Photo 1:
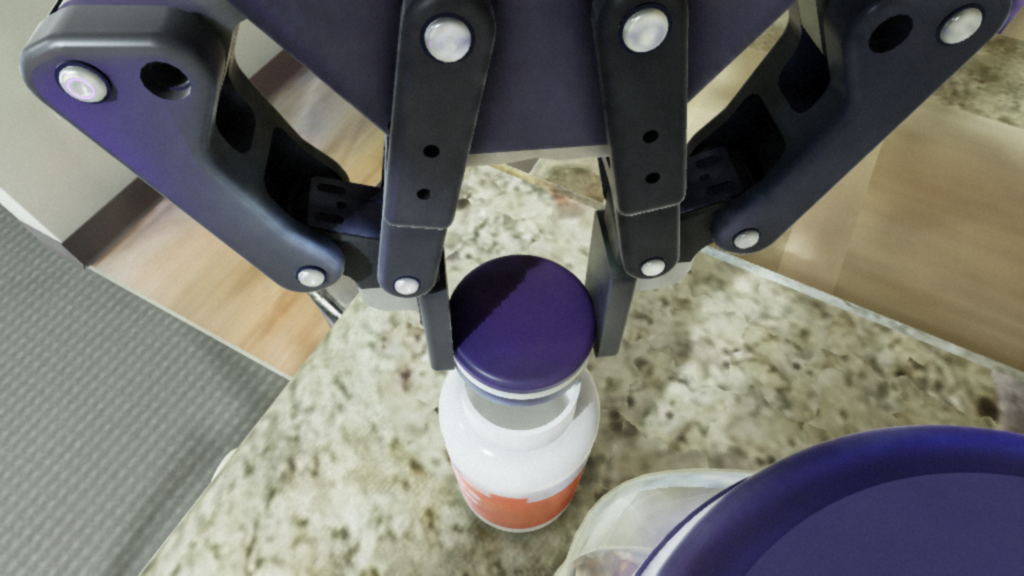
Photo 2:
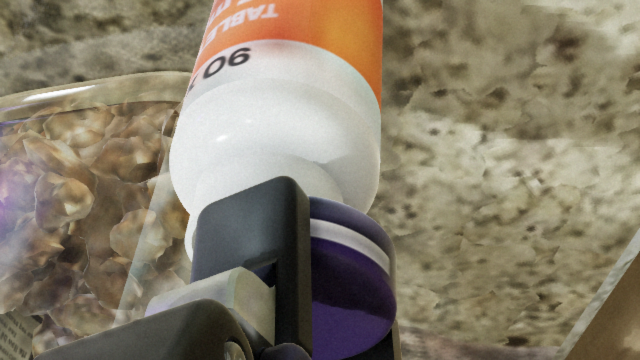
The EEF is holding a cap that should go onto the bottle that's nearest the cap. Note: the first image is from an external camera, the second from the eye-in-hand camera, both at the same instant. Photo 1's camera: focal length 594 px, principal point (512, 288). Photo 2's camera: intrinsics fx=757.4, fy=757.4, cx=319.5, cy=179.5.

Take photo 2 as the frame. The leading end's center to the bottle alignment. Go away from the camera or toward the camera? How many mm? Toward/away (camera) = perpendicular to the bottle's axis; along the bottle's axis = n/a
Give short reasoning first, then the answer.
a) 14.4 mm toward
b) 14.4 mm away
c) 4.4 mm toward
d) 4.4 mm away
Photo 2: leading end at (302, 255), bottle at (262, 251)
Photo 1: leading end at (520, 339), bottle at (519, 376)
Let g be the gap along the axis, d the offset away from photo 2's camera, and s the offset to the right in photo 2
s ≈ 8.7 mm
In photo 2 it looks -0.3 mm out along the axis: 0.78 g + 0.62 d - 0.02 s = -0.3
In photo 1 it looks -0.1 mm across the axis (right is positive): 0.9 d + 0.44 s = -0.1
Solving: g = 3.3 mm, d = -4.4 mm
Final answer: d
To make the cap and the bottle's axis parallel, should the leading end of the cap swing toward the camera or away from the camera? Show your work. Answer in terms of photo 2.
If it were straight, the cap would be seen about 52° from end-on
It's seen about 53° from end-on
Its back end leans 53 - 52 = 1° away from the camera, so its leading end points toward the camera
Final answer: Away
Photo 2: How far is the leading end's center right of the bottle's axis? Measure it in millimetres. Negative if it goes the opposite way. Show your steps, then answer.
Leading end at (302, 255), bottle at (262, 251)
Gap along the axis ≈ 3.3 mm
Pushed straight on, it lands at (303, 243)
Its miss has a component of 39.9 px right
Scale that way ≈ 4.61 px/mm
Offset = 39.9 / 4.61 = 8.7 mm
Final answer: +8.7
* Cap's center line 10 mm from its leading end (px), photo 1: (521, 323)
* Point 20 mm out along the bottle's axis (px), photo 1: (520, 344)
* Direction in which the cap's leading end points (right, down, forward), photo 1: [-0.02, 0.51, 0.86]
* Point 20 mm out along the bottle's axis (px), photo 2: (249, 329)
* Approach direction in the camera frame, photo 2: [0.07, -0.71, 0.70]
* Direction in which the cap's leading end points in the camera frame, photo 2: [0.07, -0.73, 0.68]
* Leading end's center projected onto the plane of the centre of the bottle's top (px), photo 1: (519, 344)
